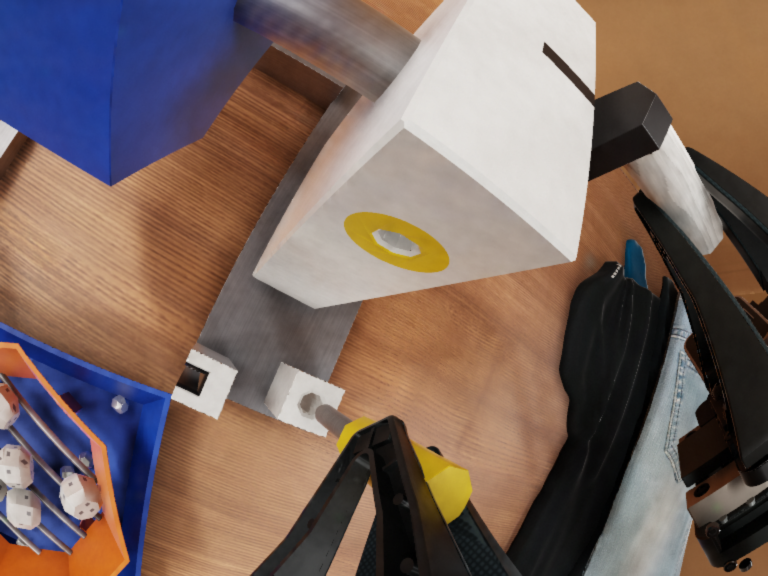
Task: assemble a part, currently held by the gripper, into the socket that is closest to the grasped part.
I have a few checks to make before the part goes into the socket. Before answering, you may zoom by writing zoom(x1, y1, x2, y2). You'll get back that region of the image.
zoom(250, 340, 350, 440)
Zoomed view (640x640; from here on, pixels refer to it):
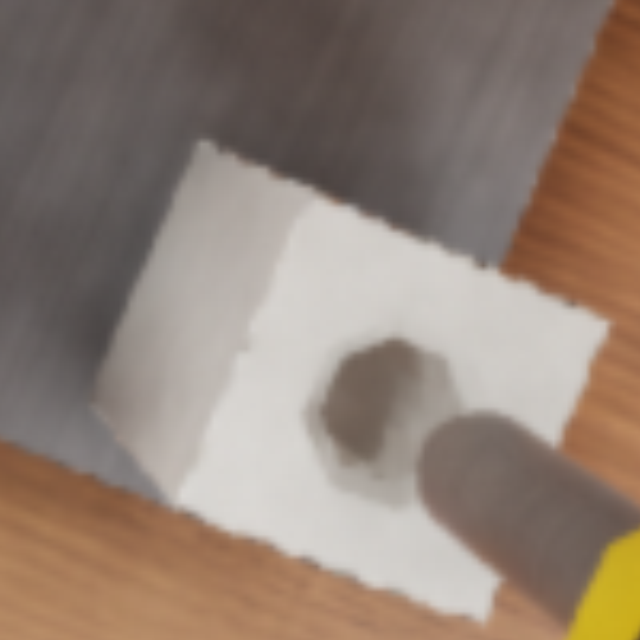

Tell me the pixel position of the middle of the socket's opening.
(398, 414)

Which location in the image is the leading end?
(449, 451)

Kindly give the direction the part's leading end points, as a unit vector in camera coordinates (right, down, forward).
[-0.50, 0.01, 0.87]

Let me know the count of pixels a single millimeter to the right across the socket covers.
14.0

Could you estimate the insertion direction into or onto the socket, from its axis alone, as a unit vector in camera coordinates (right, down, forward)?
[-0.45, 0.10, 0.89]

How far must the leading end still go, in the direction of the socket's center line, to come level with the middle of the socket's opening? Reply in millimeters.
18 mm

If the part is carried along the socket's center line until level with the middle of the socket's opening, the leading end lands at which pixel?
(374, 400)

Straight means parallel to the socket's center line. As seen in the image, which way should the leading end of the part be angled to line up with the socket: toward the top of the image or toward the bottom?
bottom

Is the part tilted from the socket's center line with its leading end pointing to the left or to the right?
Left

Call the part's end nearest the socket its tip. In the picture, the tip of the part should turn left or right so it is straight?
right

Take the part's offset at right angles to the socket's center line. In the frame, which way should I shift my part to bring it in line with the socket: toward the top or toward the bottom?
bottom

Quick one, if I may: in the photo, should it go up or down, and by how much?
Down, 1 mm

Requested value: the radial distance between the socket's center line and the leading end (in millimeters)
2 mm
